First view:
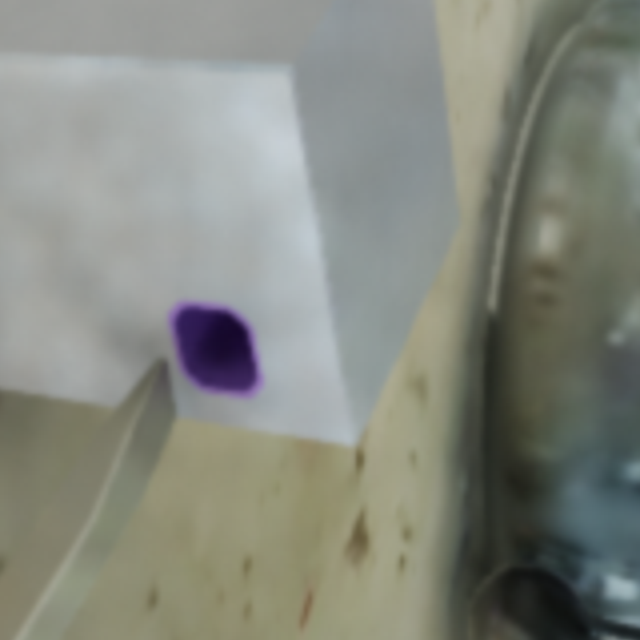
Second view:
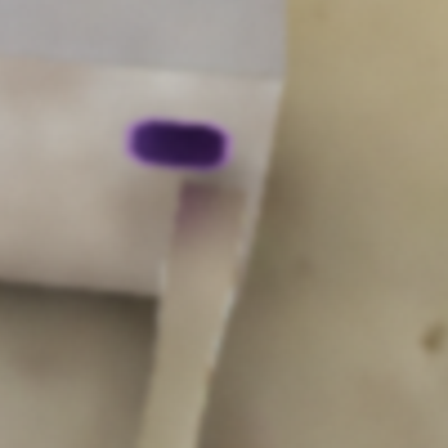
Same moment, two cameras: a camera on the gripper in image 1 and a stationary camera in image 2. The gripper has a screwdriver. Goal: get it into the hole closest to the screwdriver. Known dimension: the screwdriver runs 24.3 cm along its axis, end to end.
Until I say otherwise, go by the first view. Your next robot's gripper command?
Tilt the screwdriver's rear end 5 deg farther from the camera, pivoting on its leading end. Move the screwdriver 2.2 mm right and 7.0 mm closer to the camera. Then slide it straight in.
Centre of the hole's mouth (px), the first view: (215, 349)
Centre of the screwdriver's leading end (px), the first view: (168, 387)
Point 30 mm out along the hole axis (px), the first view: (95, 557)
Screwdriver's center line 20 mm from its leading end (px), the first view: (92, 508)
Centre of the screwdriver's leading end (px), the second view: (214, 187)
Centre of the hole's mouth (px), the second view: (178, 145)
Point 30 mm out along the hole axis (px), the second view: (155, 380)
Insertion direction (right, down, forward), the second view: [0.16, -0.73, 0.67]
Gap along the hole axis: 1.6 mm
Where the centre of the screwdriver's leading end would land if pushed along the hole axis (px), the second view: (215, 176)
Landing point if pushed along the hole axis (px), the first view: (174, 377)
